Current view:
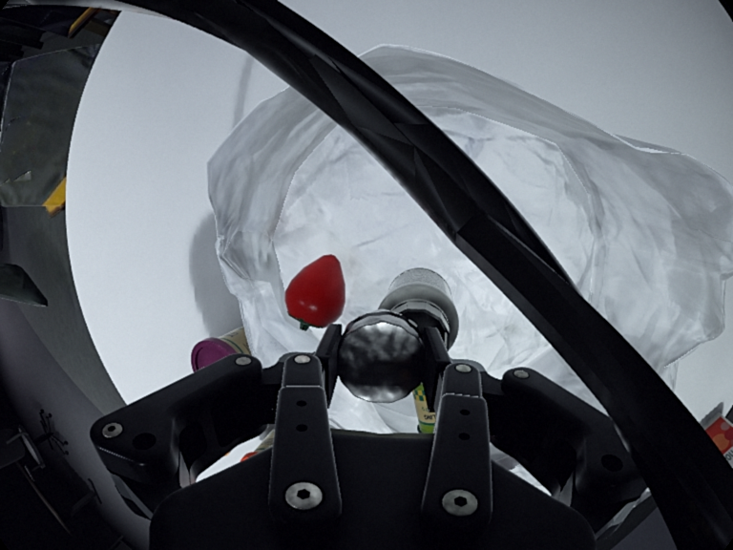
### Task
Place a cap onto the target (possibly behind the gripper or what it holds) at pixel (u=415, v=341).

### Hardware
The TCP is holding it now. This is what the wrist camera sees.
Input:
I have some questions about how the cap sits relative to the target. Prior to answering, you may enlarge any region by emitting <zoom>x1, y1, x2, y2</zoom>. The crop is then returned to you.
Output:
<zoom>290, 220, 530, 460</zoom>
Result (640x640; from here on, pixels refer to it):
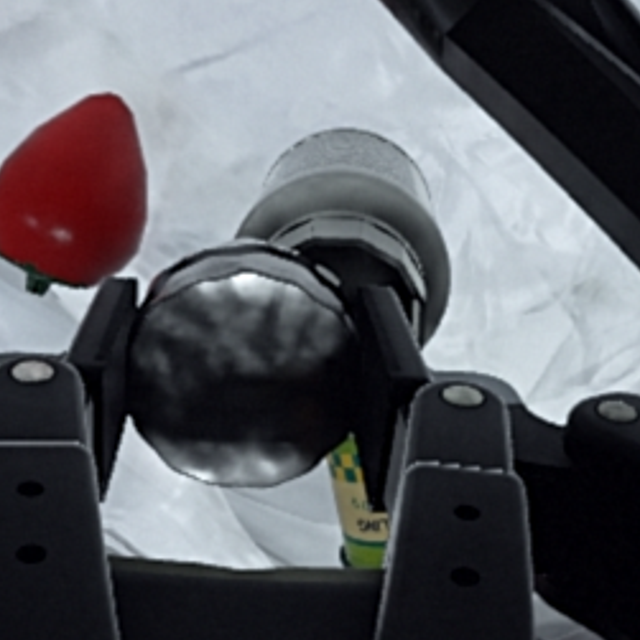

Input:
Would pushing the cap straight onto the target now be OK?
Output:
Not yet. Tilt the cap's tail end 7 degrees left and 3 degrees away from the camera, pivoting on its leading end. Move the cap 14 mm right and 4 mm toward the camera. Then guide it straight on.
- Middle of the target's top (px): [333, 324]
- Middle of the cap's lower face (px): [244, 350]
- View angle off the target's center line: 23 degrees
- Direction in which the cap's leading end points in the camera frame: [0.07, -0.16, 0.99]
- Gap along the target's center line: 10 mm
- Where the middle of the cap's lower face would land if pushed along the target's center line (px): [252, 328]
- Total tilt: 7 degrees
